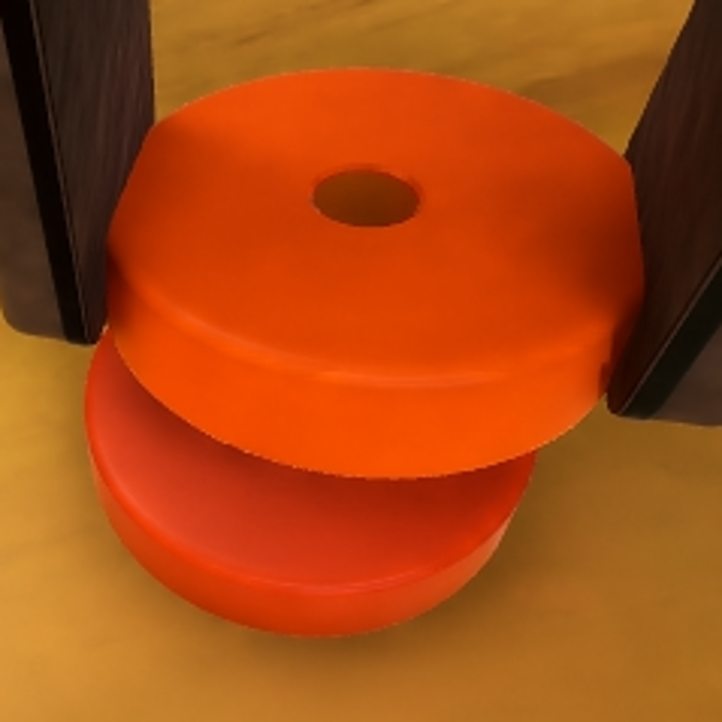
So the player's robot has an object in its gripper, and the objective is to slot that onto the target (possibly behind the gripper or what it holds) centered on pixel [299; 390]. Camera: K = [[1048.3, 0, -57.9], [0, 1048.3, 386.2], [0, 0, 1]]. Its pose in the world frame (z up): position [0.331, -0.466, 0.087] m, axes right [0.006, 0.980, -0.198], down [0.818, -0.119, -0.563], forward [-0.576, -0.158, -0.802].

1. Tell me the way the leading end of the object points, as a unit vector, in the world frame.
[0.17, -0.07, -0.98]
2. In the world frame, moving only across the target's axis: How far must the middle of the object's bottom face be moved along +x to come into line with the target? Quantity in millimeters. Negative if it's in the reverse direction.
+0.9
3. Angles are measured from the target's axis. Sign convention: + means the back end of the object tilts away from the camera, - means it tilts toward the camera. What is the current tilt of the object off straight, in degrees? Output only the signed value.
+10.7
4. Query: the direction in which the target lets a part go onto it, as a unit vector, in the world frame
[0.00, 0.00, -1.00]
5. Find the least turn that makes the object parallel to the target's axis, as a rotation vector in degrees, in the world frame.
[4, 10, 0]
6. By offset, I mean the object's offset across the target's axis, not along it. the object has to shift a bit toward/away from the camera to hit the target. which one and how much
toward, 1.8 mm
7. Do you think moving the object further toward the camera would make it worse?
No
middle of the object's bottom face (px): [346, 299]
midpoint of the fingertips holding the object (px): [350, 272]
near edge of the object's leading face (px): [321, 479]
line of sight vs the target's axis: 34.4°
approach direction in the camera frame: [0.20, 0.56, 0.80]
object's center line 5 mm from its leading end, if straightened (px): [354, 256]
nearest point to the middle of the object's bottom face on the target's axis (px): [310, 313]
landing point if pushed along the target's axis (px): [332, 377]
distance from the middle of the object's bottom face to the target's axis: 3.0 mm
